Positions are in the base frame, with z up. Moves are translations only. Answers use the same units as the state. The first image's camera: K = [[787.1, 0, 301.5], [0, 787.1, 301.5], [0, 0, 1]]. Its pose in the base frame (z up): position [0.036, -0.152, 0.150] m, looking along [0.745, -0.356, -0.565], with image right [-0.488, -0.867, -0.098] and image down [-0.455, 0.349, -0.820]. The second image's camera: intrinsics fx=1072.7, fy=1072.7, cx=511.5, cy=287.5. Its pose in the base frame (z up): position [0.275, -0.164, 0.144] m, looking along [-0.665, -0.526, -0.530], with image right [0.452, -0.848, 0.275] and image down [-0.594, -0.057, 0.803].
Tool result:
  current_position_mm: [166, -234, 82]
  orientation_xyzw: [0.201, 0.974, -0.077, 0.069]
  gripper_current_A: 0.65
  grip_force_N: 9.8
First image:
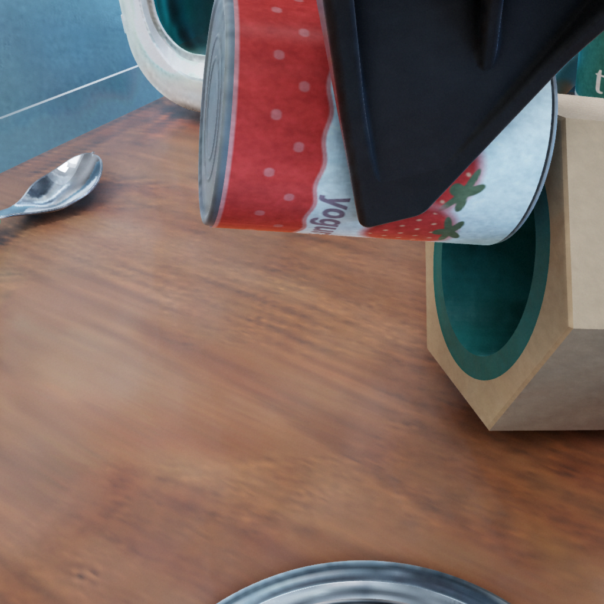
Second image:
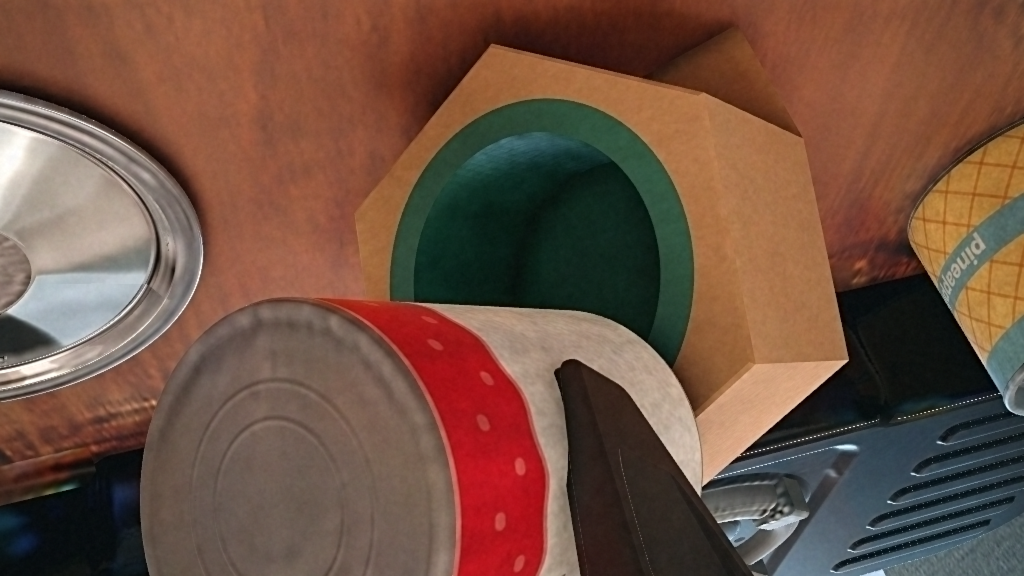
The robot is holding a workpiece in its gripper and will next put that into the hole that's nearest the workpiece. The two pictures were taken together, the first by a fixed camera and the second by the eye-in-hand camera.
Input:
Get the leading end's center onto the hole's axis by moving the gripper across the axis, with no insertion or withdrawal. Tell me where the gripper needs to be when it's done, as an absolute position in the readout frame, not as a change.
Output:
[173, -228, 53]

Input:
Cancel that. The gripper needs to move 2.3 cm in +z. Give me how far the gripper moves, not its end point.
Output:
[0, 0, 23]
